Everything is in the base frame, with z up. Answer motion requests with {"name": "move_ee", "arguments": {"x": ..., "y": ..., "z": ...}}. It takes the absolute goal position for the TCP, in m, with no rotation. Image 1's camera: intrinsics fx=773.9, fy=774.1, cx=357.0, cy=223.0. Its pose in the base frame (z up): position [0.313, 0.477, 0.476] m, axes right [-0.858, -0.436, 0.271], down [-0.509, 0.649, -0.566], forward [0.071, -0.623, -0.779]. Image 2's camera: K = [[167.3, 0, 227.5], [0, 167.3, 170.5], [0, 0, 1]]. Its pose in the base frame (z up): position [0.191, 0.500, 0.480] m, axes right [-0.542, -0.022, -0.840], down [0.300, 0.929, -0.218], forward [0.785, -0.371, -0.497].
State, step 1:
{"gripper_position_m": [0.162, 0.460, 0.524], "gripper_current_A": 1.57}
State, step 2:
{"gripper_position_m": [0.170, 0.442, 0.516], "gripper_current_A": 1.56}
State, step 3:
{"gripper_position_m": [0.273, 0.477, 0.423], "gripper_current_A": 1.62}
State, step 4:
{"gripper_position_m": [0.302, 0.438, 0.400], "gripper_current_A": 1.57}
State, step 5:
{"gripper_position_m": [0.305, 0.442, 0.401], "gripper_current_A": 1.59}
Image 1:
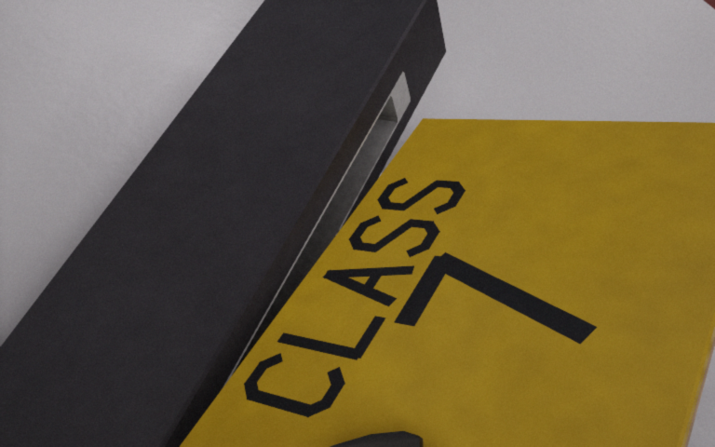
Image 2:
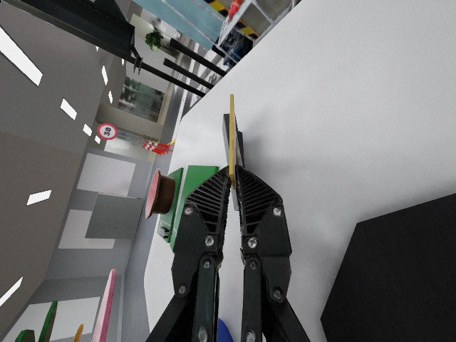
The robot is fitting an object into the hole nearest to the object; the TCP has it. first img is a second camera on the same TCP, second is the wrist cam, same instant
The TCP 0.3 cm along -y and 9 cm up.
{"name": "move_ee", "arguments": {"x": 0.305, "y": 0.439, "z": 0.491}}

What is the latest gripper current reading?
1.59 A

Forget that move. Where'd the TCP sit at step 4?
[0.302, 0.438, 0.400]
